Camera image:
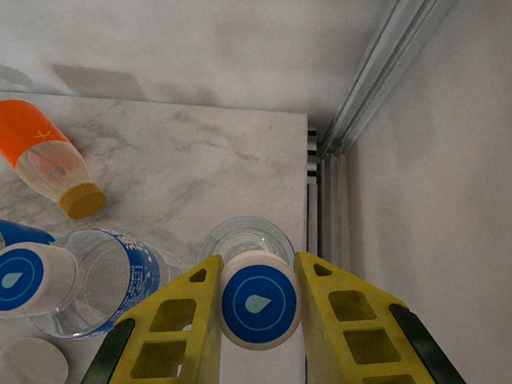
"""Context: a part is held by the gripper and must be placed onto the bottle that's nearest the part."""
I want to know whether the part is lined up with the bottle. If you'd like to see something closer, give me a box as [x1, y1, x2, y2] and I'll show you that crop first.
[170, 180, 370, 380]
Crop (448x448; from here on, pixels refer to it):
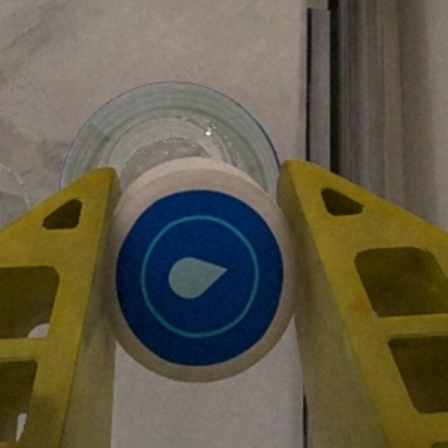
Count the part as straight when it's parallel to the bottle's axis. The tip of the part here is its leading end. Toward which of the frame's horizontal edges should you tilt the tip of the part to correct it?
Toward the bottom edge
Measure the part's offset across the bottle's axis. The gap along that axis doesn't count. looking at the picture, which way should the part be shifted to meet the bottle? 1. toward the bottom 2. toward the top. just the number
2
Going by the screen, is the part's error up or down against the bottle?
The error is down on the screen.
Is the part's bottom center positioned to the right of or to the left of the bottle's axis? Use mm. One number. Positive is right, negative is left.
5
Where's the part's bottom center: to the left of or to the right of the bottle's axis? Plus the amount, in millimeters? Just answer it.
right, 5 mm
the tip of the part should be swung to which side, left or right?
right
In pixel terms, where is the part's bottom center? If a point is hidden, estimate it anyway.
[194, 249]
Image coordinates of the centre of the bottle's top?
[165, 175]
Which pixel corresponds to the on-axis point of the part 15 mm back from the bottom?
[199, 275]
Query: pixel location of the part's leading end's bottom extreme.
[193, 345]
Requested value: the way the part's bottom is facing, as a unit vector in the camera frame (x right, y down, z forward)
[-0.05, 0.13, 0.99]
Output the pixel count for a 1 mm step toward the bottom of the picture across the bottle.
5.3
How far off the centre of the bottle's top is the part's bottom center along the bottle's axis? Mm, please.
Hard to tell from nearly end-on: about 3 to 15 mm. A side view would settle it.
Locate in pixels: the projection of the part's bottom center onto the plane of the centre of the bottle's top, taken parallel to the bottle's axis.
[193, 248]
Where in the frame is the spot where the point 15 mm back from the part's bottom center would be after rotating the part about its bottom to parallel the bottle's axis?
[196, 252]
